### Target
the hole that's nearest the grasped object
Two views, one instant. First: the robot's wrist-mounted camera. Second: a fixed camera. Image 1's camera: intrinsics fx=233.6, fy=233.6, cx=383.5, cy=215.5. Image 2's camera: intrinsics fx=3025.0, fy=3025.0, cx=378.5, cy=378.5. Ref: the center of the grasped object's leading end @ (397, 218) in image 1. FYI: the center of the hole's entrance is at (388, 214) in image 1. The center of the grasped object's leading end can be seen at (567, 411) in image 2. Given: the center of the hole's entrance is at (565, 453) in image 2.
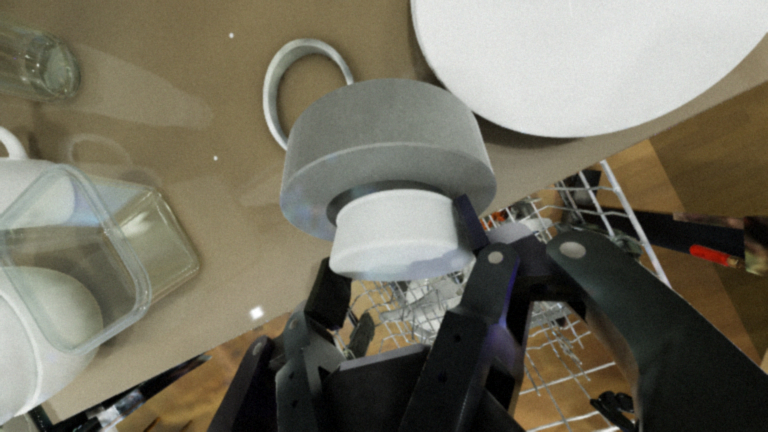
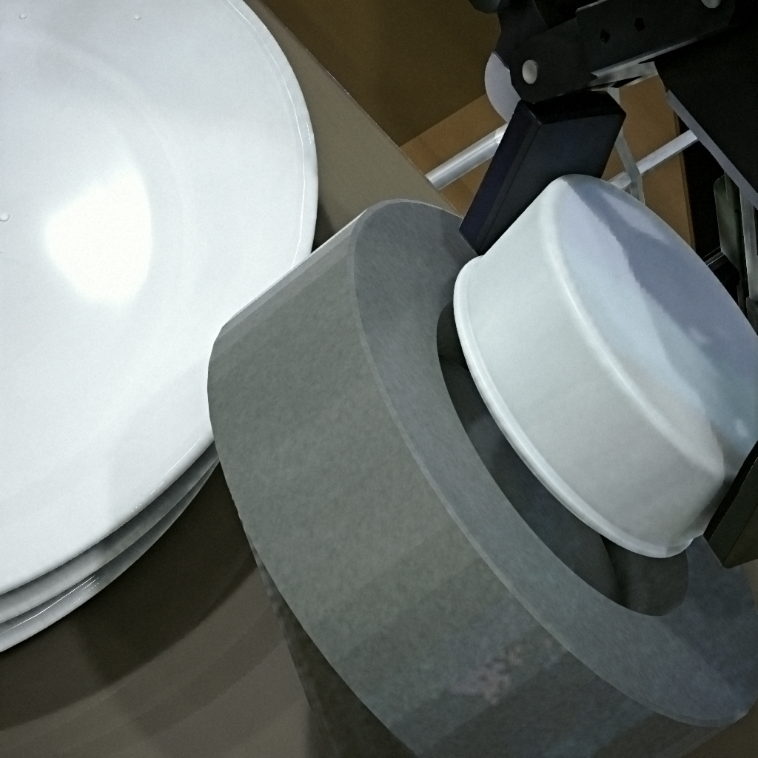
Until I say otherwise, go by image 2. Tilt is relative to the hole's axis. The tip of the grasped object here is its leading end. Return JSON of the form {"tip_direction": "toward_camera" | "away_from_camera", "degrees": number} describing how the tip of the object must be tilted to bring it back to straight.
{"tip_direction": "toward_camera", "degrees": 2}

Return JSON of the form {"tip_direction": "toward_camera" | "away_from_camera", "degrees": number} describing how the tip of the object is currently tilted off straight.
{"tip_direction": "away_from_camera", "degrees": 2}

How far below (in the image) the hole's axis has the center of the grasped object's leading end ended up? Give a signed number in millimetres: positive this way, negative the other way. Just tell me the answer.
-6.2

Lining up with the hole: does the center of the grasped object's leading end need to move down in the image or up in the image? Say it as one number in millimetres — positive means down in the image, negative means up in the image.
6.2
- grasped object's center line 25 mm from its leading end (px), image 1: (400, 261)
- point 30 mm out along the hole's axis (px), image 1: (392, 264)
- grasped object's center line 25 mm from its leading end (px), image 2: (666, 339)
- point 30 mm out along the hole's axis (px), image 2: (685, 366)
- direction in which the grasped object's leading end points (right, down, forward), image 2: [-0.72, 0.55, 0.43]
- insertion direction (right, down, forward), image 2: [-0.73, 0.56, 0.40]
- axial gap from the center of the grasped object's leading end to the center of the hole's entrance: 5.0 mm
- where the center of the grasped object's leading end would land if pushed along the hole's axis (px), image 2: (547, 426)
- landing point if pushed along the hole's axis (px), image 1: (396, 211)

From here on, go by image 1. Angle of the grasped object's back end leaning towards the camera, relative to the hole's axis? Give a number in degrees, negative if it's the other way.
1

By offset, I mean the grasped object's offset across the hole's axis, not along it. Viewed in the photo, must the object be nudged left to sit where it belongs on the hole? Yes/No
Yes

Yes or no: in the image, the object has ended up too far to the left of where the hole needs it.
No
